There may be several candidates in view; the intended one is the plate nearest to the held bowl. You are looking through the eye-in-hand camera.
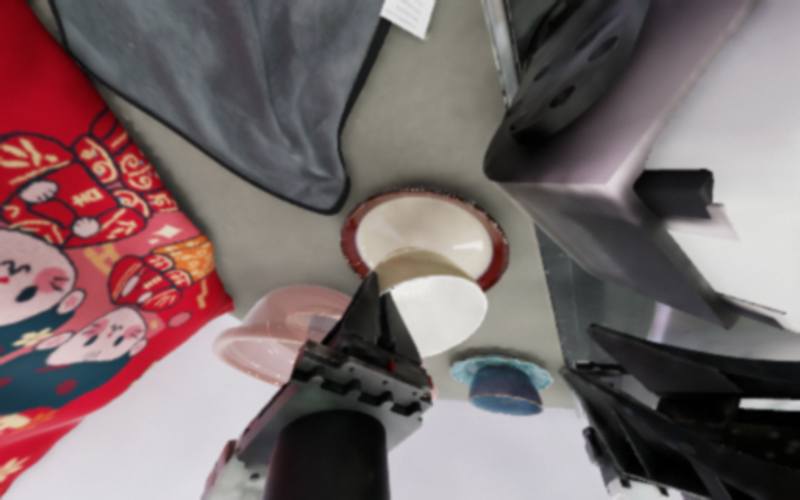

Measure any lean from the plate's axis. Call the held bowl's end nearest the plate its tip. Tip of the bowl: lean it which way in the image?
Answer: Right

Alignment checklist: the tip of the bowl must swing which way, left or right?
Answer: right

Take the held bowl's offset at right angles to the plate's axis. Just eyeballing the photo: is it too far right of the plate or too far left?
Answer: It's too far left.

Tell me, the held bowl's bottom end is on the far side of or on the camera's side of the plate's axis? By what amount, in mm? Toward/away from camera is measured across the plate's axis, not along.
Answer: Hard to tell from this view: somewhere between 30.0 mm to the camera's side and 17.0 mm to the camera's side. A closer look or another angle would help.

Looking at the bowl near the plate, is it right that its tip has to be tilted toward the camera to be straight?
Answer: Yes
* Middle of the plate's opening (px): (420, 260)
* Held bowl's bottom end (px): (407, 272)
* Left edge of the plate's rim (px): (343, 246)
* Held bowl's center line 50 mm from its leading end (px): (418, 310)
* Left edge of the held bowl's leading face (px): (374, 274)
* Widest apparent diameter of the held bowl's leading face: 66 px
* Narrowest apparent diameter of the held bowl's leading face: 46 px
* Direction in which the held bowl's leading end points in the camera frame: [-0.18, -0.63, 0.76]
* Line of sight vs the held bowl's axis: 46°

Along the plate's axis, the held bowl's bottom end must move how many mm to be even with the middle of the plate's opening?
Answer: Hard to tell at this size: about 23 to 55 mm. A closer look would settle it.
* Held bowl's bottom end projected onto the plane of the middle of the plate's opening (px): (412, 246)
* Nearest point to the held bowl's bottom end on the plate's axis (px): (415, 286)
